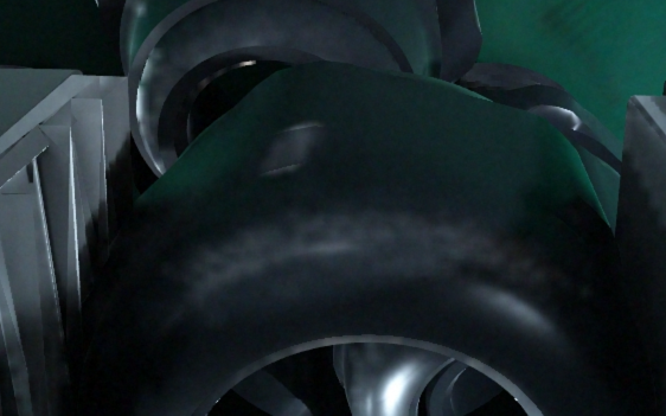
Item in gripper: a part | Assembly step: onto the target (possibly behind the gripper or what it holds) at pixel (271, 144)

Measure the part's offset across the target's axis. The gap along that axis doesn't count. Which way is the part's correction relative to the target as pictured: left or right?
Left

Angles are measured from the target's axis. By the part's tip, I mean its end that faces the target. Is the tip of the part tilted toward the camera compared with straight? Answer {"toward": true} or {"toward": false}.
{"toward": false}

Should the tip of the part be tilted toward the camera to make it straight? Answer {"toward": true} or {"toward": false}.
{"toward": true}

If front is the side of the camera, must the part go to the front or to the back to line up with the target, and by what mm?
To the front, 6.4 mm.
